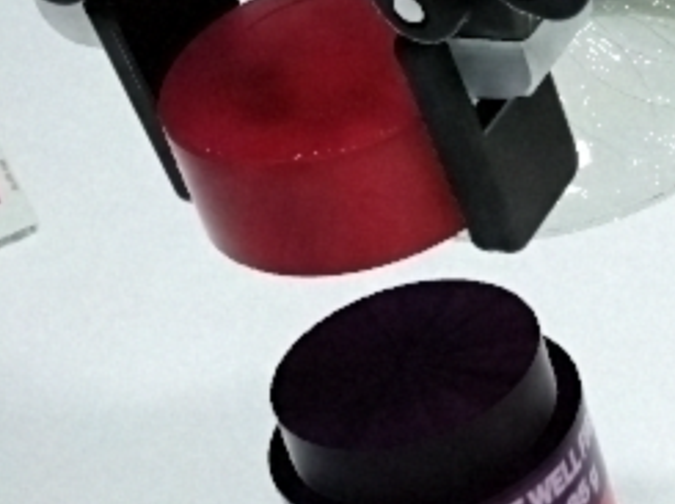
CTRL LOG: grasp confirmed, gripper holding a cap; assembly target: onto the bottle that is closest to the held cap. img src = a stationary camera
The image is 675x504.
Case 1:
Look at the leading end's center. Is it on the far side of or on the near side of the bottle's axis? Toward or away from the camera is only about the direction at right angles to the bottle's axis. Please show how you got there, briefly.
Leading end at (368, 169), bottle at (404, 360)
Gap along the axis ≈ 32.7 mm
Pushed straight on, it lands at (427, 348)
Its miss has a component of 5.0 px to the far side
Scale that way ≈ 3.69 px/mm
Offset = 5.0 / 3.69 = 1.4 mm
Answer: Far side
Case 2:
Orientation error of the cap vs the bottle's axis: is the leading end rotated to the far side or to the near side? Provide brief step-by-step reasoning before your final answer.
Leading end at (368, 169)
20 mm back along its center line: (326, 54)
If it were straight, that would be at (328, 50)
The difference has a component of 3.3 px to the near side
At about 3.29 px/mm, that's 3.3 / 3.29 = 1.0 mm
Its tail end leans asin(1.0 / 20) = 3° that way, so its leading end points to the far side
Answer: Far side
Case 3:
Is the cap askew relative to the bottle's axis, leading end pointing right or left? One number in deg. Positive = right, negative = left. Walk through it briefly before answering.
Leading end at (368, 169)
20 mm back along its center line: (326, 54)
If it were straight, that would be at (328, 50)
The difference has a component of 3.3 px left
At about 7.24 px/mm, that's 3.3 / 7.24 = 0.5 mm
Its tail end leans asin(0.5 / 20) = 1° that way, so its leading end points right
Answer: 1
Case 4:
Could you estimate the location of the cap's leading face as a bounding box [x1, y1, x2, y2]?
[201, 70, 534, 278]
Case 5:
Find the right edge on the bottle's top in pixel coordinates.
(538, 317)
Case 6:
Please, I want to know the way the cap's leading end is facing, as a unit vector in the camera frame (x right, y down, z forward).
[0.19, 0.75, 0.63]
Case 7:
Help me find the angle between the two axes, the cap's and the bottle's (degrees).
3
